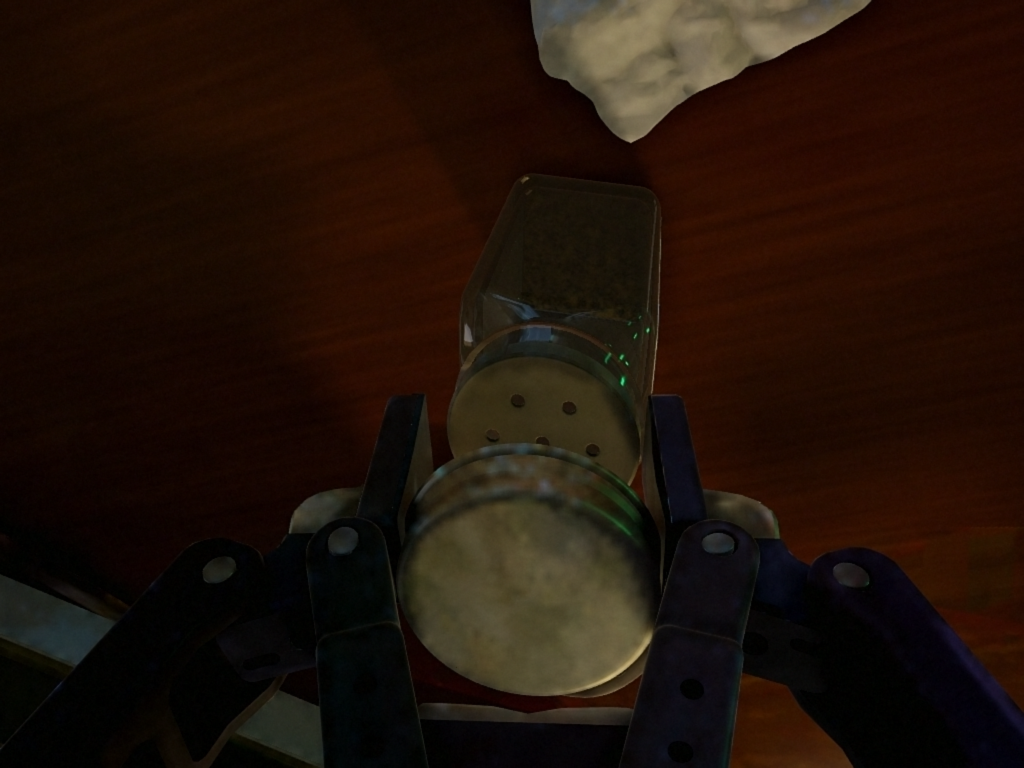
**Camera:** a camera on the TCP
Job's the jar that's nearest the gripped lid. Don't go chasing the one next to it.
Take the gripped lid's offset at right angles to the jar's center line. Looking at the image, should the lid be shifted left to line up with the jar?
Yes
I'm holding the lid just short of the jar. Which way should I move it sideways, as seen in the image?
Left.
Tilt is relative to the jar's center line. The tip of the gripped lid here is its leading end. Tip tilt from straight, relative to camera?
2° away from the camera.
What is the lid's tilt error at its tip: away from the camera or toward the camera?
The tip is off by 2° away from the camera.
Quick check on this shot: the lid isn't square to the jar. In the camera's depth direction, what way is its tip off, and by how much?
Away from the camera, 2°
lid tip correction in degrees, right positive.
5
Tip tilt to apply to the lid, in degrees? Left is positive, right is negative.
-5°
